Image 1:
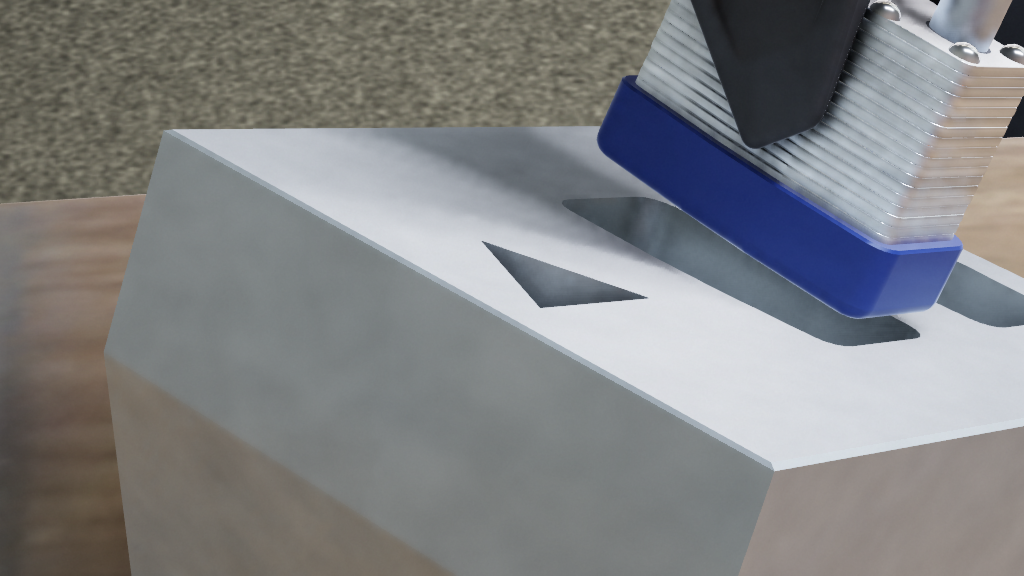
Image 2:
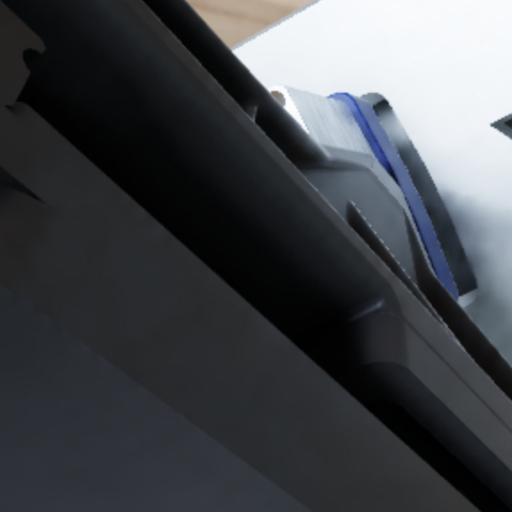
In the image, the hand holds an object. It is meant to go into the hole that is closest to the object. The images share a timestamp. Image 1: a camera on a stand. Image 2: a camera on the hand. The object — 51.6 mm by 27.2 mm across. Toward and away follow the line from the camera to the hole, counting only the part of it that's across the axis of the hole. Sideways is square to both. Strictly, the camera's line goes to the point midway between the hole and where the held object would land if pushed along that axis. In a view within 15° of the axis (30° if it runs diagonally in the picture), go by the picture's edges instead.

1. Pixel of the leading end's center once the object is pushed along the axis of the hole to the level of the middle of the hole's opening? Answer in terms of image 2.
(376, 216)
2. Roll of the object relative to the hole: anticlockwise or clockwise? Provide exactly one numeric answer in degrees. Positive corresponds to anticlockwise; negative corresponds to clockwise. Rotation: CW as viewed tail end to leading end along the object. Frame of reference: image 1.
1
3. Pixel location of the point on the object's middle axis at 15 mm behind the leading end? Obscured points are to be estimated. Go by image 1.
(801, 138)
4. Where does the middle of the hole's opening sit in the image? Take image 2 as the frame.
(382, 214)
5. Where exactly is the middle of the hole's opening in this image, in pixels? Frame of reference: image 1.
(738, 267)
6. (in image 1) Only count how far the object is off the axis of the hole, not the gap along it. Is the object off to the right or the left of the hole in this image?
The right
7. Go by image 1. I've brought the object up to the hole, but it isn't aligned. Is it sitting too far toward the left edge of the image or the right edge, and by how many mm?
The right edge, 1.0 mm
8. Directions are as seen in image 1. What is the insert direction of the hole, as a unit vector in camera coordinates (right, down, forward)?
[-0.29, 0.92, 0.28]
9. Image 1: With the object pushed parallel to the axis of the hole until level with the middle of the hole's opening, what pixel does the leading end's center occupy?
(746, 267)
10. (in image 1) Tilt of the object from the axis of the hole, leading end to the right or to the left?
left
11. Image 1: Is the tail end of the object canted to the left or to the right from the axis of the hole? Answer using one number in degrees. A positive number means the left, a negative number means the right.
-6
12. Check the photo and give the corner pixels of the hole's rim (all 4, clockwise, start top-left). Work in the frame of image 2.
(282, 138), (384, 83), (489, 294), (380, 346)
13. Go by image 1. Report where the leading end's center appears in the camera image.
(758, 230)
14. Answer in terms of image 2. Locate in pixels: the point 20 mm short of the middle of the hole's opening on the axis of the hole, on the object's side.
(353, 226)
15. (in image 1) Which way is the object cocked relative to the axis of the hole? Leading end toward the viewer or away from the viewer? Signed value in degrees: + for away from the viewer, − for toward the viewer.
3
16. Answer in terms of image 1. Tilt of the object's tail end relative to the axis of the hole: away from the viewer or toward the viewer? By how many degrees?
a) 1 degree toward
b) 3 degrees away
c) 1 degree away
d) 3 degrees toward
d
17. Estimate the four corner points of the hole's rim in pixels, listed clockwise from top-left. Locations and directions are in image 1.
(545, 200), (657, 195), (935, 336), (831, 348)
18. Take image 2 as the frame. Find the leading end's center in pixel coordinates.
(367, 220)
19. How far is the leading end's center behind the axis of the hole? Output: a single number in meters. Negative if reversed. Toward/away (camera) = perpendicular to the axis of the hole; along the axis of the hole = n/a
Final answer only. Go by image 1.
0.0014
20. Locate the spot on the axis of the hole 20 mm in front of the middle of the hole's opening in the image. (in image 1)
(782, 138)
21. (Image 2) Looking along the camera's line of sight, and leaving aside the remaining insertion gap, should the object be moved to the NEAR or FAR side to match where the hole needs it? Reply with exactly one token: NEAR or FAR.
NEAR
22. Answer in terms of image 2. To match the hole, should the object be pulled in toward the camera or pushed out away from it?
Pulled in
